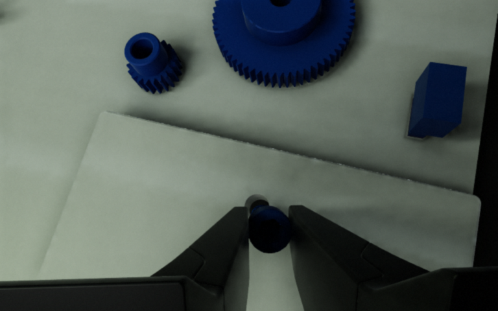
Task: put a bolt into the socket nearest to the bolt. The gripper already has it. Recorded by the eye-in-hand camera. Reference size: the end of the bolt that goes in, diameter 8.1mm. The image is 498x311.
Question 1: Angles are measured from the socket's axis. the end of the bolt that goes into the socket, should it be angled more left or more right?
right
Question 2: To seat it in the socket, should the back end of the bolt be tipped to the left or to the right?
left
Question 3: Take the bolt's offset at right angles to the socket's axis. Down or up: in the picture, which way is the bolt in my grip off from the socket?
down
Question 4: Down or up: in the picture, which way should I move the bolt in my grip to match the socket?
up
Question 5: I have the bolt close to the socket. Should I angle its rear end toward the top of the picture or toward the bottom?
Top
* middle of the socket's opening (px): (256, 206)
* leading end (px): (261, 215)
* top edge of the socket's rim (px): (256, 194)
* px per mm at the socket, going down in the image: 2.7
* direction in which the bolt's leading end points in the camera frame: [-0.05, 0.01, 1.00]
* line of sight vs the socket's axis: 9 degrees
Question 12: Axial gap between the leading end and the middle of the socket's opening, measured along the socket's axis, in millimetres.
Hard to tell from nearly end-on: about 0 to 14 mm. A look from the side would settle it.
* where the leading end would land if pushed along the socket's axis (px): (262, 216)
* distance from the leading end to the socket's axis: 4.2 mm
